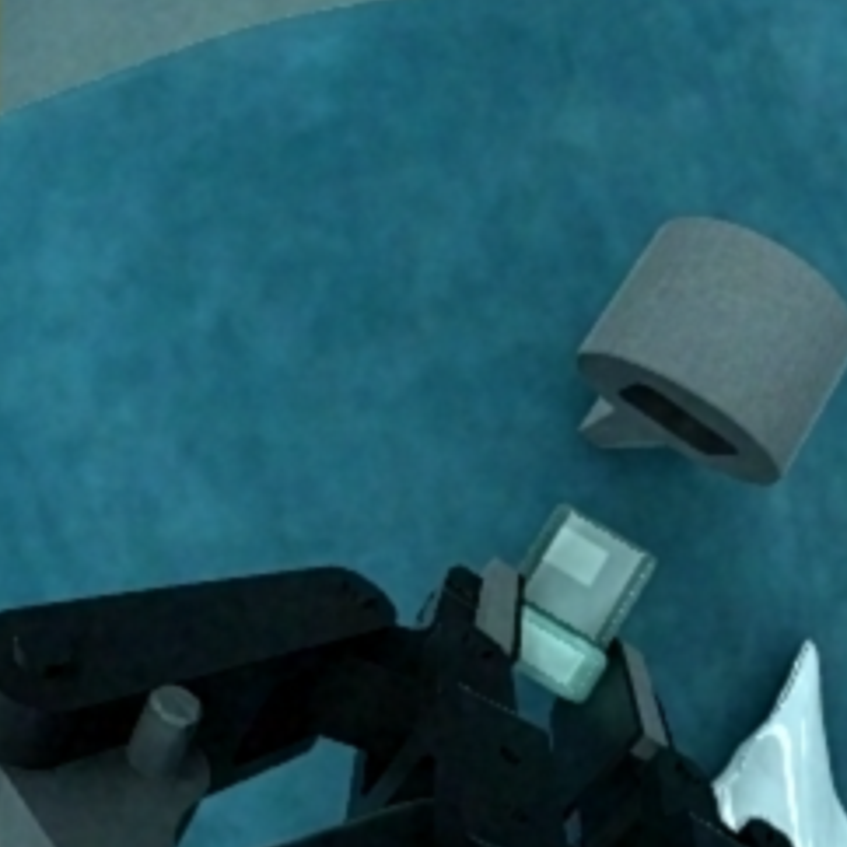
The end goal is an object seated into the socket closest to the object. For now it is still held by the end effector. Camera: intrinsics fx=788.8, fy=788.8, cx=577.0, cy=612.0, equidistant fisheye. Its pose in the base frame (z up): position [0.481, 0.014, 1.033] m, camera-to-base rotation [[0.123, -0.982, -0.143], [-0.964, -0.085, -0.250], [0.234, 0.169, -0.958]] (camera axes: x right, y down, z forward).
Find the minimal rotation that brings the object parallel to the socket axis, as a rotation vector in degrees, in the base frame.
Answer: [-2, -4, 1]

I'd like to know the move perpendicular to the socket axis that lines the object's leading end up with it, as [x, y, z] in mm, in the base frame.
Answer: [-0.2, -0.5, -2.5]

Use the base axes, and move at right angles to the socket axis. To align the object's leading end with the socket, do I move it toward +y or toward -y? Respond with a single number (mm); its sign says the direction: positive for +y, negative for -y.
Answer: -0.5

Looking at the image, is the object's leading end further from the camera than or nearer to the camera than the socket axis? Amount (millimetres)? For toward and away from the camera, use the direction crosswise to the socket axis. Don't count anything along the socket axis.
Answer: Hard to tell from this view: somewhere between 6.0 mm nearer and 7.0 mm further. A closer look or another angle would help.

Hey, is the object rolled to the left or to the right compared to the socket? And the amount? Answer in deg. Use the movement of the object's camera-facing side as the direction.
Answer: 15° left

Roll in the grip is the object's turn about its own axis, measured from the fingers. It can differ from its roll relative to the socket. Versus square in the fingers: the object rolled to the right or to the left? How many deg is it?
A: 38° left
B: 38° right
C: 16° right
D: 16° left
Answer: D
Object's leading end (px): [607, 534]
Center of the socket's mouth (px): [676, 421]
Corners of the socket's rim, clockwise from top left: [613, 393], [642, 380], [745, 453], [705, 456]
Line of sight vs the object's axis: 81°
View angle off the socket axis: 76°
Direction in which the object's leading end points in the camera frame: [0.51, -0.86, 0.05]

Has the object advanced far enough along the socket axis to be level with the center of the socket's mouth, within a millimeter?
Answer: No
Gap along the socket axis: 28.1 mm
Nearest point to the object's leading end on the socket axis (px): [606, 535]
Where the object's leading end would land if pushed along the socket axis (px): [678, 419]
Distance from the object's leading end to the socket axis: 2.6 mm
